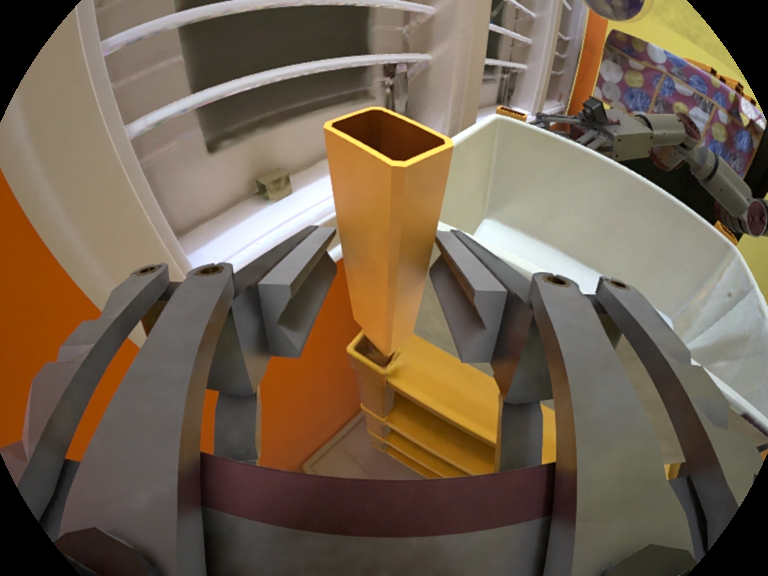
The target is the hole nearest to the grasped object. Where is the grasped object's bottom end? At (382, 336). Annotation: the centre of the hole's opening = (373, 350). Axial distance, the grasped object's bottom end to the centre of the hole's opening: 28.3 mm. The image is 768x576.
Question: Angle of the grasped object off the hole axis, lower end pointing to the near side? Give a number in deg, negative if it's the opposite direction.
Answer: -7

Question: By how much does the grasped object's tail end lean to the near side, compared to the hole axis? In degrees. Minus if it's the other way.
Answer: +7

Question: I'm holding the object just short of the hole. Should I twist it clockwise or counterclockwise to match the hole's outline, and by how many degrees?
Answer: Counterclockwise, 14 degrees.

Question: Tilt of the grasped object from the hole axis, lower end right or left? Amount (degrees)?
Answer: 0°

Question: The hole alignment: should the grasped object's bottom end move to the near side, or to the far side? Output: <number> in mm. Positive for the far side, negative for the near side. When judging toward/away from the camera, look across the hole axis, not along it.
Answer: +4
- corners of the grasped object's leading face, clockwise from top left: (361, 330), (379, 316), (404, 342), (386, 358)
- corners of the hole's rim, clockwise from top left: (365, 333), (394, 351), (381, 368), (352, 349)
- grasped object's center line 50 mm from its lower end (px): (383, 299)
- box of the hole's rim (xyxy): [352, 333, 394, 368]
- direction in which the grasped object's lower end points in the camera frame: [-0.01, 0.53, 0.85]
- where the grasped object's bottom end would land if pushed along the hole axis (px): (382, 355)
